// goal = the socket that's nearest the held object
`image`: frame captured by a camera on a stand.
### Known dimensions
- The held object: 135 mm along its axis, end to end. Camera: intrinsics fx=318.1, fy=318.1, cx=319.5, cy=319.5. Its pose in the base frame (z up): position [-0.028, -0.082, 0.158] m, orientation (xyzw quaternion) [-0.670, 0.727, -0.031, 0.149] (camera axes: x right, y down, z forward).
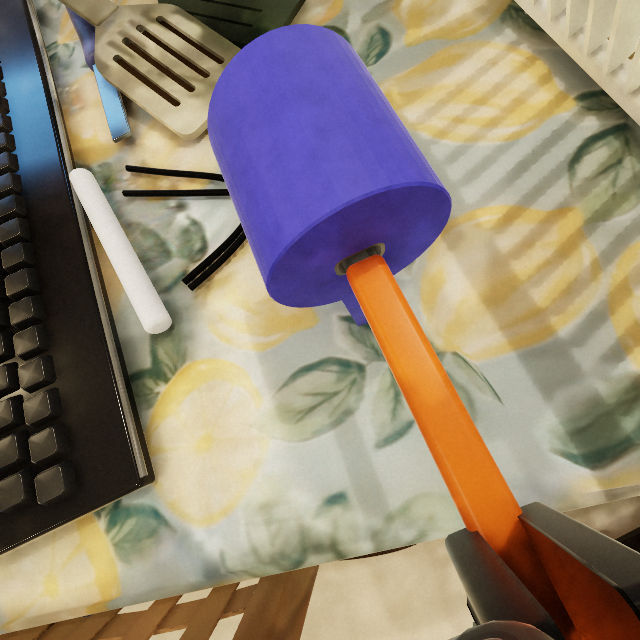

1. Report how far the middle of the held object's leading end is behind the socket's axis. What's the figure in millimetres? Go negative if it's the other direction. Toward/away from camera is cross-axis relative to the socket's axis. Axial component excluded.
-1.5
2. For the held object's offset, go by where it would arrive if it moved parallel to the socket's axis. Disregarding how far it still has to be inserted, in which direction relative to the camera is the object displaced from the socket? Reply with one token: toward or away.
toward
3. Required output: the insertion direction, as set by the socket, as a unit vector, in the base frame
[0.94, 0.33, 0.00]
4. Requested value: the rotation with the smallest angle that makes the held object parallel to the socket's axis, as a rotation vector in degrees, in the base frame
[2, -4, 0]
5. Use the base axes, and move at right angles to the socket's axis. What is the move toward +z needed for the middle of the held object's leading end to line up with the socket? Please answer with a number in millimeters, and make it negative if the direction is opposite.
-1.5
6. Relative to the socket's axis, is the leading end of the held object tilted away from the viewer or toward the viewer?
away
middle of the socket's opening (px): (359, 260)
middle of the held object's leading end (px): (362, 263)
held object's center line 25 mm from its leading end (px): (403, 343)
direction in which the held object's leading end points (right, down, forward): [-0.36, -0.86, 0.37]
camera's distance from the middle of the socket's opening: 9.1 cm
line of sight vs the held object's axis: 62.2°
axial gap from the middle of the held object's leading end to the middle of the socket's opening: 1.8 mm
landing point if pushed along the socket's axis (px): (359, 257)
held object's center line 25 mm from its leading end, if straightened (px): (403, 345)
